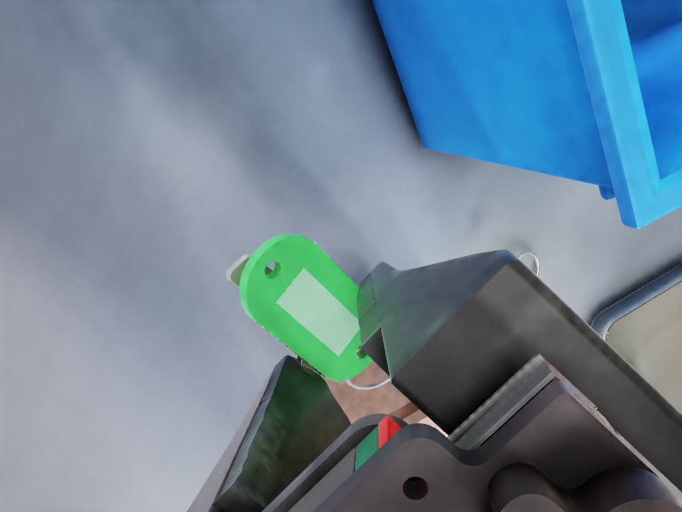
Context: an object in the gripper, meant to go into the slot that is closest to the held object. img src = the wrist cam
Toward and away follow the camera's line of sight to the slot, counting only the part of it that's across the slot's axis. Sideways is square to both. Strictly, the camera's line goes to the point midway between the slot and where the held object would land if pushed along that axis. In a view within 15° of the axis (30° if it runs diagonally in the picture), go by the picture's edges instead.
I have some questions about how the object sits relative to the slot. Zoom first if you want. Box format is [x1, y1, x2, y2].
[190, 200, 500, 510]
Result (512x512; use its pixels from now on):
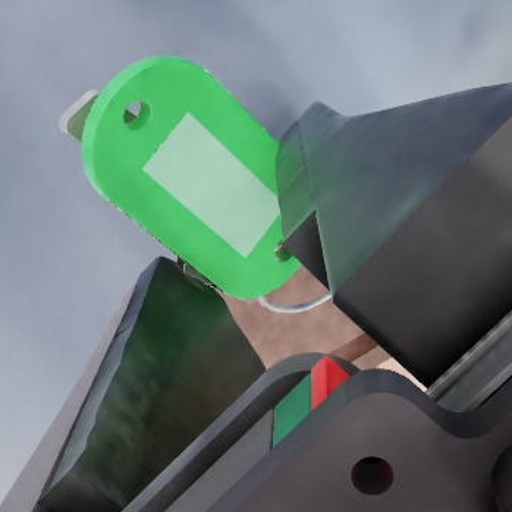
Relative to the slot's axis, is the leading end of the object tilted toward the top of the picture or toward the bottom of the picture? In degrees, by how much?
Up, 1 degree
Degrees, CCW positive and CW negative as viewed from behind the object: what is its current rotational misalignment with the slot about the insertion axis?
10°
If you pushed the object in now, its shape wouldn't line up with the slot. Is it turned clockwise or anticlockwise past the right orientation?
It's turned anticlockwise past it.
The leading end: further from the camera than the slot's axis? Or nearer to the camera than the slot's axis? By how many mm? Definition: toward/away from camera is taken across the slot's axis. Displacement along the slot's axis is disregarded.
Nearer, 2.5 mm
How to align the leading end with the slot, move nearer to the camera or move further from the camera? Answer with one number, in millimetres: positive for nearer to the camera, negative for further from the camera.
-2.5
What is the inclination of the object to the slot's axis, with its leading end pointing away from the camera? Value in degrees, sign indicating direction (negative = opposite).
-1
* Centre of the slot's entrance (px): [328, 365]
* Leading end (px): [334, 293]
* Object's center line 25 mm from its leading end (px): [252, 224]
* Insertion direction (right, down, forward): [0.52, 0.55, 0.65]
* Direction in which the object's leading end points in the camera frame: [0.54, 0.54, 0.65]
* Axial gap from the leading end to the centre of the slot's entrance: 14.3 mm
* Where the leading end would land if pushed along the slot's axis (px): [373, 329]
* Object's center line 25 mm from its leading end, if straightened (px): [255, 222]
